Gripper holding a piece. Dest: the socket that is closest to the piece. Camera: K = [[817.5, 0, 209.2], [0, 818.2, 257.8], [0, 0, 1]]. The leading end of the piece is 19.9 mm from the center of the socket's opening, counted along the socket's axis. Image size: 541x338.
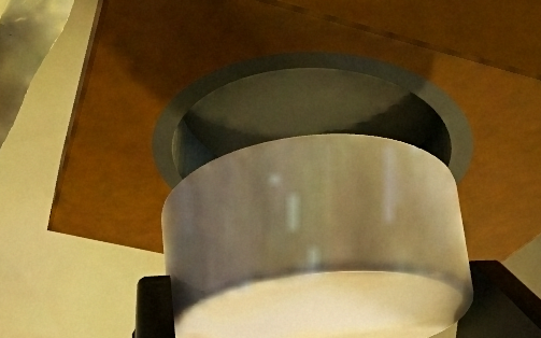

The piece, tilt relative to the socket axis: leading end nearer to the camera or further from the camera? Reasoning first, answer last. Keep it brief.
Leading end at (305, 205)
20 mm back along its center line: (315, 293)
If it were straight, that would be at (303, 290)
The difference has a component of 4.5 px further from the camera
At about 2.13 px/mm, that's 4.5 / 2.13 = 2.1 mm
Its tail end leans asin(2.1 / 20) = 6° that way, so its leading end points nearer to the camera
=> Nearer
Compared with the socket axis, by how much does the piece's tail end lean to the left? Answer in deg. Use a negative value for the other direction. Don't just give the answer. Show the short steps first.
Leading end at (305, 205)
20 mm back along its center line: (315, 293)
If it were straight, that would be at (303, 290)
The difference has a component of 12.1 px to the right
At about 4.96 px/mm, that's 12.1 / 4.96 = 2.4 mm
Its tail end leans asin(2.4 / 20) = 7° that way, so its leading end points to the left
=> -7
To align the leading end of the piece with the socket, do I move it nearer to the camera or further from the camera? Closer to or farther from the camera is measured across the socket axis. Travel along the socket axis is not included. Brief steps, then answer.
Leading end at (305, 205), socket at (308, 160)
Gap along the axis ≈ 19.9 mm
Pushed straight in, it lands at (307, 129)
Its miss has a component of 30.3 px nearer to the camera
Scale that way ≈ 2.55 px/mm
Offset = 30.3 / 2.55 = 11.9 mm
=> Further
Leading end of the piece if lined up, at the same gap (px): (307, 233)
